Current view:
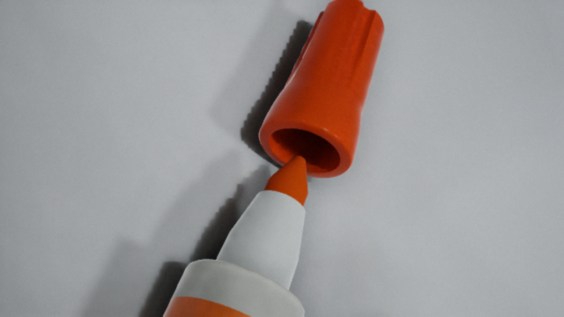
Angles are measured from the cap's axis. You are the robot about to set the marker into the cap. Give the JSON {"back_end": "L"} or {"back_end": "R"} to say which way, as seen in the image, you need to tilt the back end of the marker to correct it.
{"back_end": "R"}
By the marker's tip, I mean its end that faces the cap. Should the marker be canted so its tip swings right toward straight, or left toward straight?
Left
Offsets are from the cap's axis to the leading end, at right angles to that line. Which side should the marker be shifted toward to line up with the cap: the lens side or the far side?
the far side
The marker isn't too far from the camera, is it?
No, it isn't.
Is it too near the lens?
Yes
